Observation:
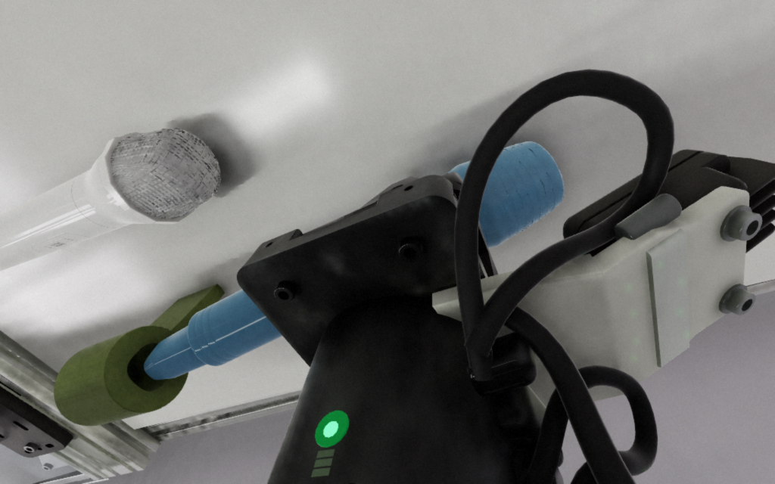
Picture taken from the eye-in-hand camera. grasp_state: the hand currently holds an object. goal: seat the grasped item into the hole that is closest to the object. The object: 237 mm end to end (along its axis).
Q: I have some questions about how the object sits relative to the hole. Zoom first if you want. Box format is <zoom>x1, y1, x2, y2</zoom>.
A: <zoom>90, 294, 280, 484</zoom>
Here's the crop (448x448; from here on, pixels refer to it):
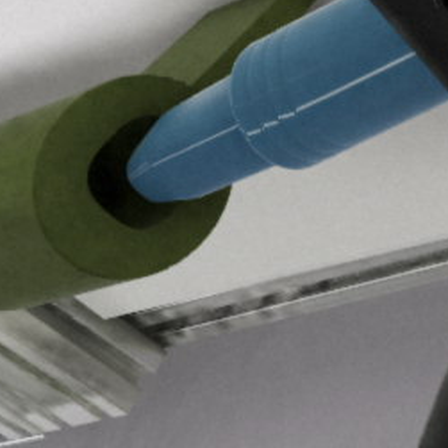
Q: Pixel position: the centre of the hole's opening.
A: (146, 170)
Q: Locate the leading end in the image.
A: (156, 167)
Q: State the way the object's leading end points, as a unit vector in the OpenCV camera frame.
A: [-0.89, 0.44, 0.08]
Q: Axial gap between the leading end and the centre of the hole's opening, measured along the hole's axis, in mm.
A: 4 mm
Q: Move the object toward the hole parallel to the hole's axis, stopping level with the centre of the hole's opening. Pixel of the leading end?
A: (146, 170)
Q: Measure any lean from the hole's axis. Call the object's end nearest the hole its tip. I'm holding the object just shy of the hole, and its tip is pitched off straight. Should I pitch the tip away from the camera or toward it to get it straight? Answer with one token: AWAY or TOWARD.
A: AWAY
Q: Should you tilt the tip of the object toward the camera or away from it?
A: away
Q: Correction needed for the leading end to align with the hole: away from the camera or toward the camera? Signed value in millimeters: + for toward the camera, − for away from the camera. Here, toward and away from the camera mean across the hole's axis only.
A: 0
